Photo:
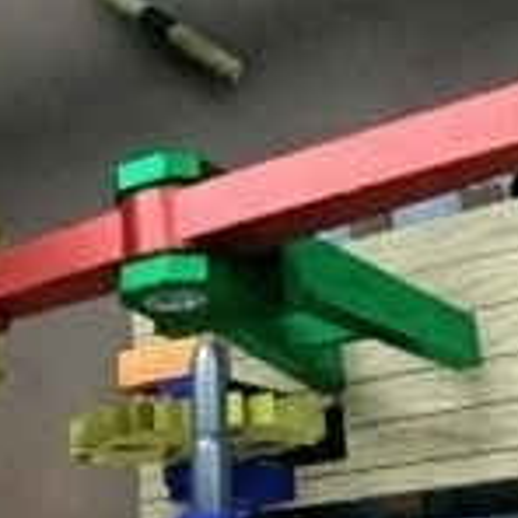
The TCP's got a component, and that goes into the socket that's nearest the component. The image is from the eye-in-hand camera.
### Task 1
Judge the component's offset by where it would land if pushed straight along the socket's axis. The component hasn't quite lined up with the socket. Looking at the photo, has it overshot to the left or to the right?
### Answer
It has overshot to the right.
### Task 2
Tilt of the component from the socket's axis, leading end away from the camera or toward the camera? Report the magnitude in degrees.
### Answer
Toward, 1°
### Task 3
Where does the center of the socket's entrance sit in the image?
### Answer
[175, 300]
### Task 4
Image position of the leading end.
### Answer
[207, 344]
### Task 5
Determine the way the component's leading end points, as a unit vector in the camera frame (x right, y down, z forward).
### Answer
[-0.03, -0.97, 0.25]
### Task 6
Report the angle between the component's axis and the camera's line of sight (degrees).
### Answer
76°
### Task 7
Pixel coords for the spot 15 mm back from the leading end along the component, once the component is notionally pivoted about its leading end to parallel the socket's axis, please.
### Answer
[213, 423]
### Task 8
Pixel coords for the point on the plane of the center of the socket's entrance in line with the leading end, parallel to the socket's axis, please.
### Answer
[204, 294]
